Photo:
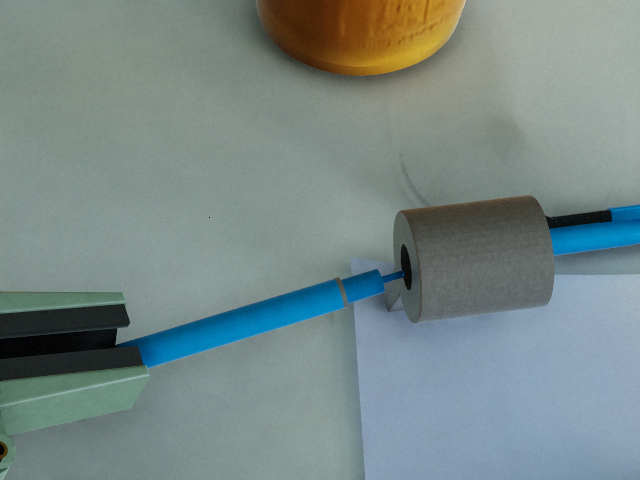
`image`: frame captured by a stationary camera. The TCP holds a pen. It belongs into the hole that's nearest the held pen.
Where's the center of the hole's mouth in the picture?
[406, 267]

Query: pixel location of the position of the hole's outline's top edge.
[403, 243]

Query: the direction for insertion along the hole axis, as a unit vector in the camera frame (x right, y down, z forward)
[0.98, -0.12, 0.14]

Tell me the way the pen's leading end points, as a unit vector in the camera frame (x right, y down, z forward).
[0.95, -0.28, 0.15]

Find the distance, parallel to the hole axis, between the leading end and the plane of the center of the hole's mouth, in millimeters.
1 mm

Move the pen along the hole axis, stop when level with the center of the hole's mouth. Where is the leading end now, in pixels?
[406, 272]

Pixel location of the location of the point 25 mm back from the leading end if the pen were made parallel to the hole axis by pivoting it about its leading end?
[335, 281]

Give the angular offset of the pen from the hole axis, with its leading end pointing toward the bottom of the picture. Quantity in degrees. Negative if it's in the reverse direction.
-9.6

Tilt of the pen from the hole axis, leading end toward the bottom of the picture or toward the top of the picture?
Up

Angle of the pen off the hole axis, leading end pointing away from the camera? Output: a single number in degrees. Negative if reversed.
0.1
